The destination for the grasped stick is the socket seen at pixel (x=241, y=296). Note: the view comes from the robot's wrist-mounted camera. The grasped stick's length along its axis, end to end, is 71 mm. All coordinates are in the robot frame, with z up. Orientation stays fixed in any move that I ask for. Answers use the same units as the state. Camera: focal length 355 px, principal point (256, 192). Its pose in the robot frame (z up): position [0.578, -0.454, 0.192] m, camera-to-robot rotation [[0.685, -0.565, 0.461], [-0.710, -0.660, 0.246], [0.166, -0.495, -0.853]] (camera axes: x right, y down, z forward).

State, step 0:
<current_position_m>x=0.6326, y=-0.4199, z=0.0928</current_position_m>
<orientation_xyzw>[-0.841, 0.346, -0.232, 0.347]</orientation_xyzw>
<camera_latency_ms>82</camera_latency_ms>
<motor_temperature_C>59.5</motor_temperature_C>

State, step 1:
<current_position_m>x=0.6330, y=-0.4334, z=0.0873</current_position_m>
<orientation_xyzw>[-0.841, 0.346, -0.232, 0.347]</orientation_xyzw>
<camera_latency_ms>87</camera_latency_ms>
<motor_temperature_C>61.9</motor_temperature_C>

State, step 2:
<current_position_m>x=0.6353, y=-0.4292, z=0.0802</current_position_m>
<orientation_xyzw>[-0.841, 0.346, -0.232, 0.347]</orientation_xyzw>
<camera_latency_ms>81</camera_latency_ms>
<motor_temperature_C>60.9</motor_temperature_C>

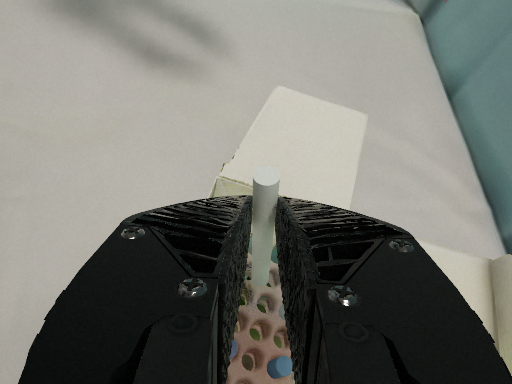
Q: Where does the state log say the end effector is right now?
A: x=0.6353, y=-0.4292, z=0.0802

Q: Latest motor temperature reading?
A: 60.9 C

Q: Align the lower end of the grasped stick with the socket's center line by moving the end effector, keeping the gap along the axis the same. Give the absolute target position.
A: x=0.6294, y=-0.4274, z=0.0802

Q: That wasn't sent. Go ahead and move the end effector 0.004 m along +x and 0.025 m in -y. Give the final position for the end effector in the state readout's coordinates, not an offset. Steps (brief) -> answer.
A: Now at x=0.6353, y=-0.4292, z=0.0802
Move by x=0.0040, y=-0.0250, z=0.0000
x: 0.6353 + 0.0040 = 0.6393
y: -0.4292 - 0.0250 = -0.4542
z: 0.0802 + 0.0000 = 0.0802
So: x=0.6393, y=-0.4542, z=0.0802
